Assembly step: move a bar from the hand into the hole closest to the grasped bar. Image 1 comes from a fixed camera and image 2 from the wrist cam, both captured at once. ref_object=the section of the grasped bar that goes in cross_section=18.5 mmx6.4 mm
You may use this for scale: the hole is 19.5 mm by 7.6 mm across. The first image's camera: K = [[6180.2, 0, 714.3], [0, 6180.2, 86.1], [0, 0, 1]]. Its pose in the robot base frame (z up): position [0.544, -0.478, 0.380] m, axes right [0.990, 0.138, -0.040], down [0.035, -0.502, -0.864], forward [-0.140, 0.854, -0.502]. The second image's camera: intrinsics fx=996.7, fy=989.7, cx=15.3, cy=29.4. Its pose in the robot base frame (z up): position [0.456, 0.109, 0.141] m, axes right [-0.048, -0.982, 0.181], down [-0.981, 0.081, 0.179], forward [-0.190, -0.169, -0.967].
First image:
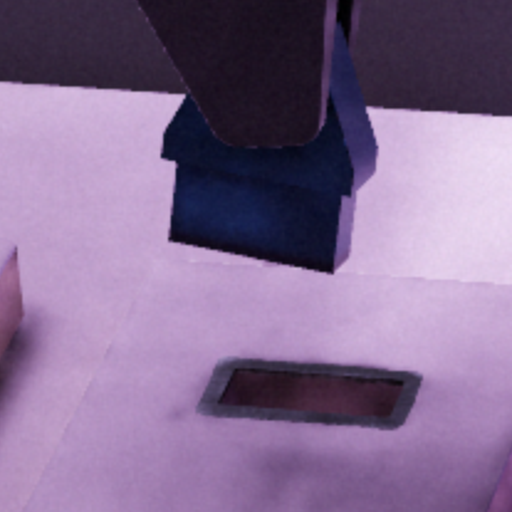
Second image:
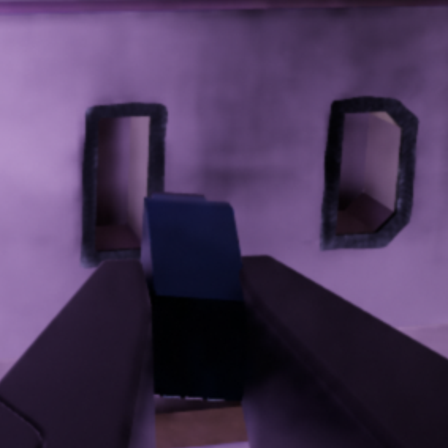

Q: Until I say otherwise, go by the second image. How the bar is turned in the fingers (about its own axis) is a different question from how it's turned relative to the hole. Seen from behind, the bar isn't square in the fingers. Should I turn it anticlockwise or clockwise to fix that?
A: anticlockwise
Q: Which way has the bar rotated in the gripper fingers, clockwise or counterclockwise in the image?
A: Clockwise
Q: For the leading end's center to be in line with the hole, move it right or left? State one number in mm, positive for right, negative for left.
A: -0.8
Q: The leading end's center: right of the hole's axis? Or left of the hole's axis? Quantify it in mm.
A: 0.8 mm right
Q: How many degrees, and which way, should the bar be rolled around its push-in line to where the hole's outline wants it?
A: 2° counterclockwise.
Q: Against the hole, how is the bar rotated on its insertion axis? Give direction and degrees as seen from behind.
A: Clockwise 2°
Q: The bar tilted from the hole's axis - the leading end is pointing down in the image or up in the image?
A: Down
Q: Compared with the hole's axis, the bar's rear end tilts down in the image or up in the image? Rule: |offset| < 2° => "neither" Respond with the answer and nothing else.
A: Up
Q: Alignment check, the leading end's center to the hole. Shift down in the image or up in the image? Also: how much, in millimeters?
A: 4.3 mm up
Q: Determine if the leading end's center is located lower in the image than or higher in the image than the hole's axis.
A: Lower
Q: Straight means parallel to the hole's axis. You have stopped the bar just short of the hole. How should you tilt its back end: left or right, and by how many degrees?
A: Right, 14°
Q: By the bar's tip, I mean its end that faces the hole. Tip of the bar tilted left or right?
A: Right
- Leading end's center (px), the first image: (258, 248)
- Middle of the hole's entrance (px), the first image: (311, 392)
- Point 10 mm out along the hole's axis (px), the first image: (305, 314)
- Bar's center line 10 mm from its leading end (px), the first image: (268, 161)
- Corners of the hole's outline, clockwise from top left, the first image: (234, 366), (407, 380), (390, 418), (216, 404)
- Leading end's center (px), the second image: (172, 268)
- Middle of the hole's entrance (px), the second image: (122, 184)
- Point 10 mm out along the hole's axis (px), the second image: (145, 210)
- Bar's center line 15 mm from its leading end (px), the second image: (186, 310)
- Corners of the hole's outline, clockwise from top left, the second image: (98, 117), (152, 115), (146, 249), (94, 252)
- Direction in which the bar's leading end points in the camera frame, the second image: [0.06, -0.06, 1.00]
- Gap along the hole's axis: 18.5 mm
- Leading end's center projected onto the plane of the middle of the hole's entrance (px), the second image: (128, 213)
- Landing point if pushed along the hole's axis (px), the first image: (272, 393)
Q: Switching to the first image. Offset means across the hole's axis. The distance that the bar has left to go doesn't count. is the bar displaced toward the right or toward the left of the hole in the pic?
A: toward the left
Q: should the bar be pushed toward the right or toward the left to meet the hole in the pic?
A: toward the right
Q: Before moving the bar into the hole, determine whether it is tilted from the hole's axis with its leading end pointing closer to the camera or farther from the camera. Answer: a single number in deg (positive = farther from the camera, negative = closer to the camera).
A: -11
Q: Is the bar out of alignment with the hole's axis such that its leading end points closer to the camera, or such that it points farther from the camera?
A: Closer
